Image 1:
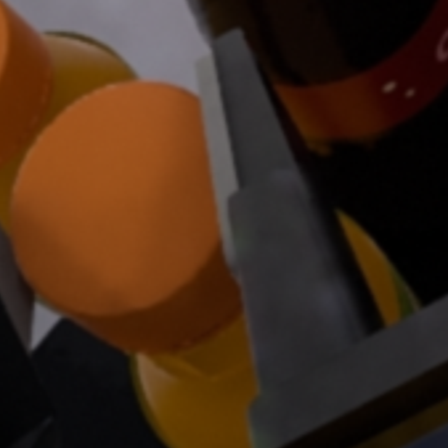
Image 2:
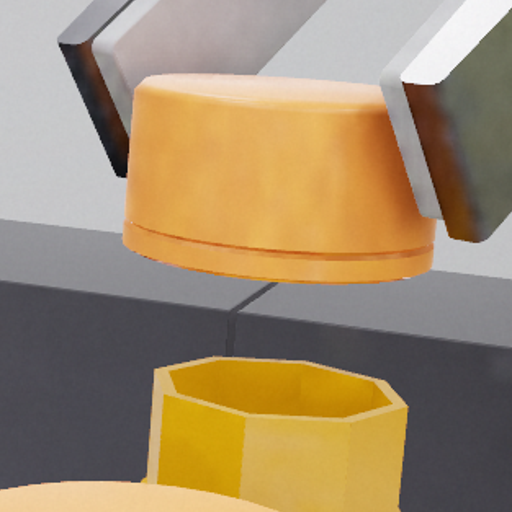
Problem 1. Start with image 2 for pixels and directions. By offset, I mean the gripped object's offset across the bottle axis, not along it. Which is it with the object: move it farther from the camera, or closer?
Move it closer to the camera, 2.8 mm.
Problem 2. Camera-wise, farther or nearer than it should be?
Farther
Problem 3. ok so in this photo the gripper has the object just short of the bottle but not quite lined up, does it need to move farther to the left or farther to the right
farther to the right
